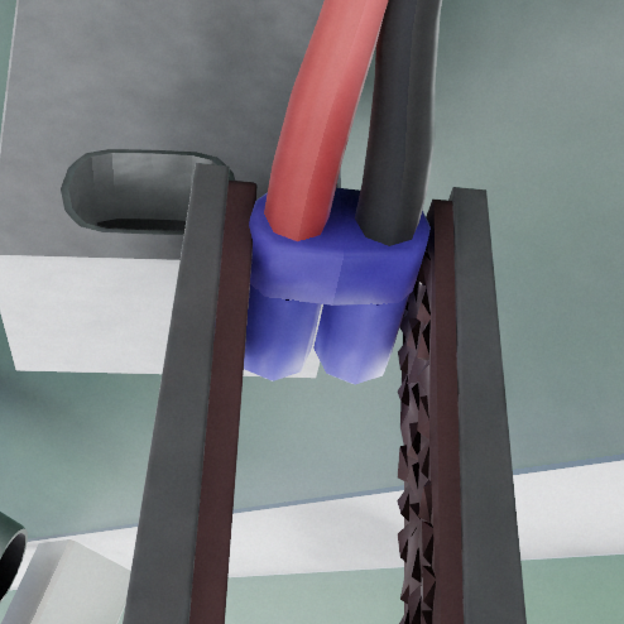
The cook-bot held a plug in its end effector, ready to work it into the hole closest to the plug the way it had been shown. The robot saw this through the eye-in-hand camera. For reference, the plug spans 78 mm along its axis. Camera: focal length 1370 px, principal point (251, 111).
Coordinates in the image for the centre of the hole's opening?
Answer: (149, 191)
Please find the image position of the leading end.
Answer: (311, 352)
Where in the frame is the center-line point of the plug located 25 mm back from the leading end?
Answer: (342, 214)
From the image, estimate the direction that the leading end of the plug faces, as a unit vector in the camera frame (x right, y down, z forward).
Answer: [-0.09, 0.68, 0.73]
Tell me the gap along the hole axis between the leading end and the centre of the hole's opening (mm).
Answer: 1.6 mm
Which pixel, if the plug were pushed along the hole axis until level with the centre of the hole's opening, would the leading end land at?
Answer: (310, 357)
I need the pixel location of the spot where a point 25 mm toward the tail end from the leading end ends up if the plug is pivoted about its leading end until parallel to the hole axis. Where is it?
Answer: (333, 257)
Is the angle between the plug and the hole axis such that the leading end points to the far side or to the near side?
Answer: near side
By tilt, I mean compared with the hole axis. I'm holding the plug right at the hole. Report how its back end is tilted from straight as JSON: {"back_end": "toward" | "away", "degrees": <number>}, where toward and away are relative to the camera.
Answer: {"back_end": "away", "degrees": 12}
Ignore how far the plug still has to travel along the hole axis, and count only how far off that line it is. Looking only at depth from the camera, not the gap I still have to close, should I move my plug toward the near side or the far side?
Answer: Toward the far side.
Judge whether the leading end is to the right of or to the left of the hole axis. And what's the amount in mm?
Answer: right, 20.4 mm
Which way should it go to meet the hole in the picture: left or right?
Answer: Left
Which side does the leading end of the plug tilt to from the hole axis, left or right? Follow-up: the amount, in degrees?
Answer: left, 2°
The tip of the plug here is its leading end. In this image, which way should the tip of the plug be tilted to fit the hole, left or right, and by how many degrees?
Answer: Right, 2 degrees
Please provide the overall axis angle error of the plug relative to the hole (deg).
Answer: 12°
